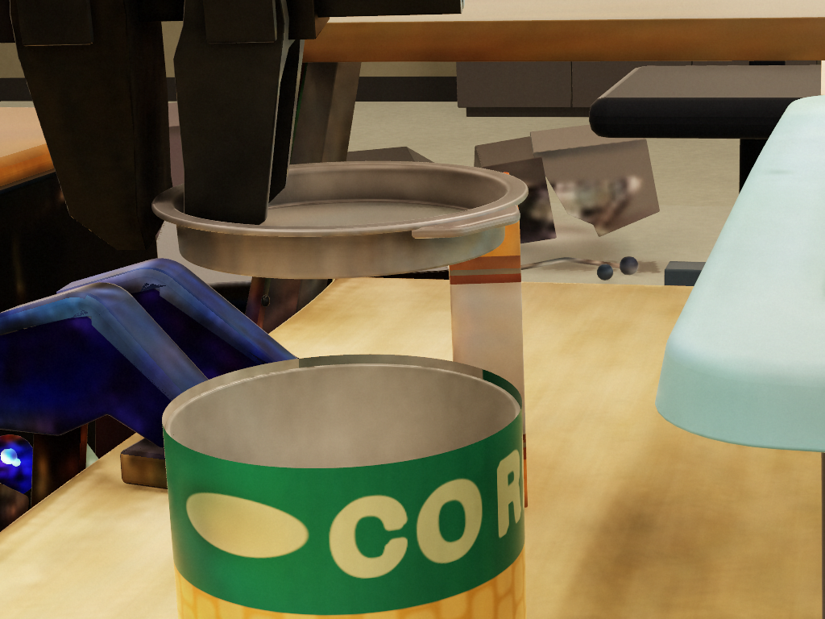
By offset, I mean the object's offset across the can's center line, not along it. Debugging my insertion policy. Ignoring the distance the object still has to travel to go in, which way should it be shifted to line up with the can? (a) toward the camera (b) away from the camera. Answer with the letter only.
b

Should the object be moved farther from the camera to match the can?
Yes

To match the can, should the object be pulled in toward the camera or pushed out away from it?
Pushed out

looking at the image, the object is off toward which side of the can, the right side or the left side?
the right side

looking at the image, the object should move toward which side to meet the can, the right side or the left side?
the left side

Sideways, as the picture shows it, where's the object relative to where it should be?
Too far right
